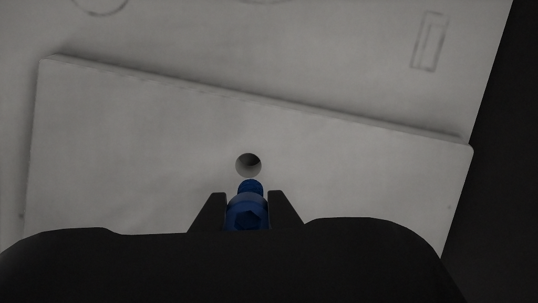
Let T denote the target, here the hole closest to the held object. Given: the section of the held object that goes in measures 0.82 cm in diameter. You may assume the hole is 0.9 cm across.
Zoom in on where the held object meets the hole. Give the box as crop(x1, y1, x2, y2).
crop(200, 110, 330, 240)
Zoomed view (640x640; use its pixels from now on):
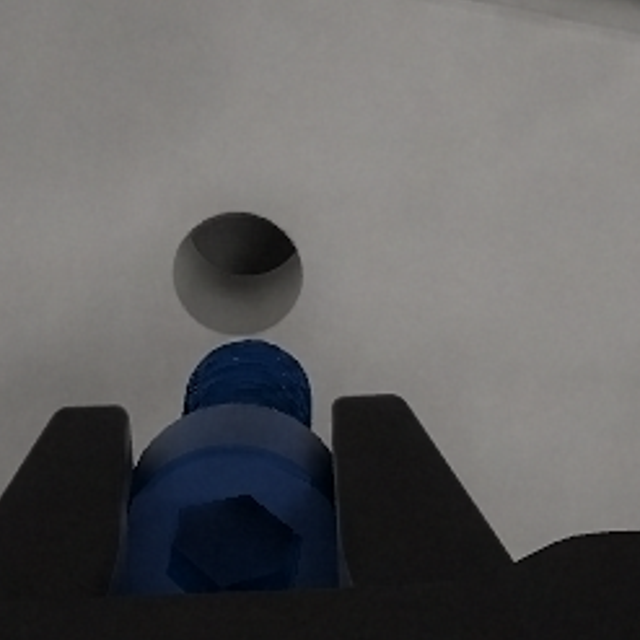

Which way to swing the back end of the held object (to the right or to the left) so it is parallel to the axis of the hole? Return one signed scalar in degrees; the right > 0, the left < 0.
0

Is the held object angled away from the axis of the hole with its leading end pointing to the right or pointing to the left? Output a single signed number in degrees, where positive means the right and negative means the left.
0

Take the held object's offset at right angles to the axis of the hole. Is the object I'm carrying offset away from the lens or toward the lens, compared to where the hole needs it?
It's offset away from the lens.

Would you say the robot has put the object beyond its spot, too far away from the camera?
Yes
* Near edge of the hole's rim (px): [246, 213]
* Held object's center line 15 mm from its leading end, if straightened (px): [238, 482]

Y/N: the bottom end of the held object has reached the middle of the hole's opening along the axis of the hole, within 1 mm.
No
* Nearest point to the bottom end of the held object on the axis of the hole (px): [224, 359]
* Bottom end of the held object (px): [249, 396]
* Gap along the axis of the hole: 18.1 mm

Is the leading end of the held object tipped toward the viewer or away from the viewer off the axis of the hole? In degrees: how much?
2 deg away

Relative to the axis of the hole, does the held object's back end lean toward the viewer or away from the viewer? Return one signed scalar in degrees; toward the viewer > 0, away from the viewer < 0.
2

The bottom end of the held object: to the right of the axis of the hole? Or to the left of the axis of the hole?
Right
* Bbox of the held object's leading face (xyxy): [186, 336, 311, 456]
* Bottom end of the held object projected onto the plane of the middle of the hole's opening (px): [260, 309]
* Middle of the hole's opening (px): [237, 274]
